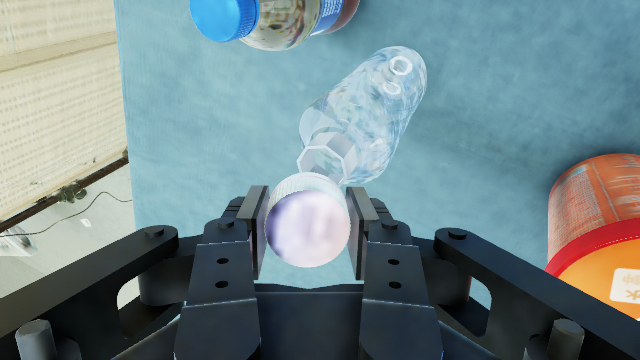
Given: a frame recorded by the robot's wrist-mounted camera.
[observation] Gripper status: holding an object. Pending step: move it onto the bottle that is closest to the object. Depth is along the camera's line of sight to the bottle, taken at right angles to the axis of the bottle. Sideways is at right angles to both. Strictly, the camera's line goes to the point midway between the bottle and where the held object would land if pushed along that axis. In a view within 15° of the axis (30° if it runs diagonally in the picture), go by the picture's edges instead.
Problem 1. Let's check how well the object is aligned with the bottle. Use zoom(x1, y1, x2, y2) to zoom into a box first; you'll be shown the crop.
zoom(270, 90, 430, 250)
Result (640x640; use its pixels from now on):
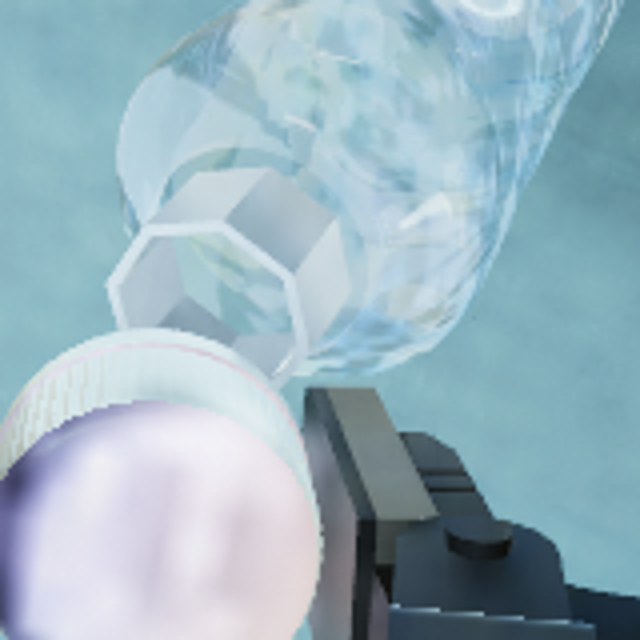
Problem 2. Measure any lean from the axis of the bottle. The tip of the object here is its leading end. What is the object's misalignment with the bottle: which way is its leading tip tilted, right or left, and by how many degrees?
Left, 12 degrees
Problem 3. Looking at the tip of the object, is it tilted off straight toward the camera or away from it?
Away
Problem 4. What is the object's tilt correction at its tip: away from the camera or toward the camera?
The tip needs 25° toward the camera.
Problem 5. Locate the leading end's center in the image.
[150, 478]
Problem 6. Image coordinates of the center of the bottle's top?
[206, 317]
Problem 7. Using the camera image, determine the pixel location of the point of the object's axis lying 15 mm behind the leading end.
[150, 539]
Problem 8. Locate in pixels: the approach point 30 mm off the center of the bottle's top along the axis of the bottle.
[101, 446]
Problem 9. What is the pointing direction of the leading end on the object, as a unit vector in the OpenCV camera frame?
[-0.03, -0.30, 0.95]
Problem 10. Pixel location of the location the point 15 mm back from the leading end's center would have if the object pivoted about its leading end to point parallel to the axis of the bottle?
[87, 564]
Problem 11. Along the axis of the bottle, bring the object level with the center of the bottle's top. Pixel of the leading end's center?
[260, 329]
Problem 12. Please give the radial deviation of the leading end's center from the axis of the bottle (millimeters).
7.1
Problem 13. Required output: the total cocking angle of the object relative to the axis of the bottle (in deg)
27
